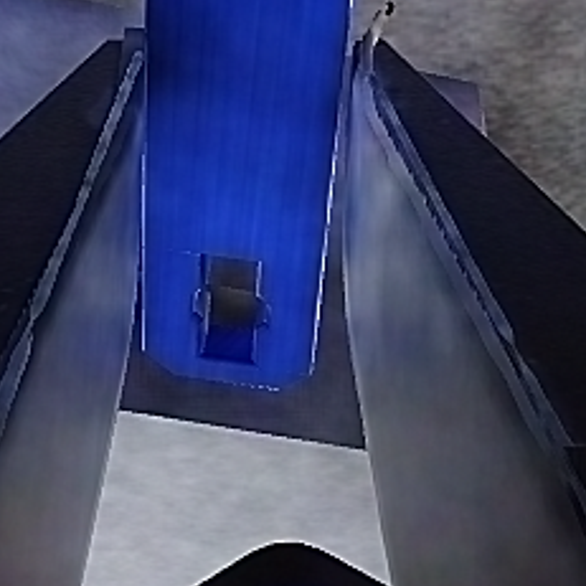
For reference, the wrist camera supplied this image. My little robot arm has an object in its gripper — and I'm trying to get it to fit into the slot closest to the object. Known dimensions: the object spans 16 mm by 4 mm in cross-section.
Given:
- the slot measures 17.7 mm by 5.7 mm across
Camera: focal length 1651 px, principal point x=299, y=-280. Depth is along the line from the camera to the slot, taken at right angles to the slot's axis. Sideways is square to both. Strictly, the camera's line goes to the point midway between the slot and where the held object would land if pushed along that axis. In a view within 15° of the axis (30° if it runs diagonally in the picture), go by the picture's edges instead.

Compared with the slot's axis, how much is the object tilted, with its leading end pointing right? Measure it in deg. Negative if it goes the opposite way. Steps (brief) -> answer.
Leading end at x=228, y=365
30 mm back along its center line: x=240, y=156
If it were straight, that would be at x=328, y=170
The difference has a component of 85.1 px left
At about 11.81 px/mm, that's 85.1 / 11.81 = 7.2 mm
Its rear end leans asin(7.2 / 30) = 14° that way, so its leading end points right
Answer: 14
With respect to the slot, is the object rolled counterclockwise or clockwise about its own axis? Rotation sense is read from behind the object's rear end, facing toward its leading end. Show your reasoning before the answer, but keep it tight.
Across its leading end, its midline runs from x=161, y=355 to x=296, y=374
Matched to the slot, that would run from x=160, y=364 to x=296, y=366
So it's rolled about 8° clockwise
Answer: Clockwise
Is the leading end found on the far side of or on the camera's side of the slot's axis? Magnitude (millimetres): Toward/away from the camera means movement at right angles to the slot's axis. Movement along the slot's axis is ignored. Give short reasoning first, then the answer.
Leading end at x=228, y=365, slot at x=217, y=309
Gap along the axis ≈ 6.3 mm
Pushed straight in, it lands at x=210, y=400
Its miss has a component of 83.2 px towards the camera
Scale that way ≈ 8.6 px/mm
Offset = 83.2 / 8.6 = 9.7 mm
Answer: Camera's side, 9.7 mm
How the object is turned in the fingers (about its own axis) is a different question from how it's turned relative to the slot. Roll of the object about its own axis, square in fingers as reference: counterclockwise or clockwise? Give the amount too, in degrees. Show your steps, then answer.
Across its leading end, its midline runs from x=161, y=355 to x=296, y=374
Square in the fingers, that would run from x=160, y=364 to x=296, y=366
So it's rolled about 8° clockwise
Answer: Clockwise, 8 deg
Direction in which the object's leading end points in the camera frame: [-0.06, 0.82, 0.58]
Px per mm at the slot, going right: 9.8
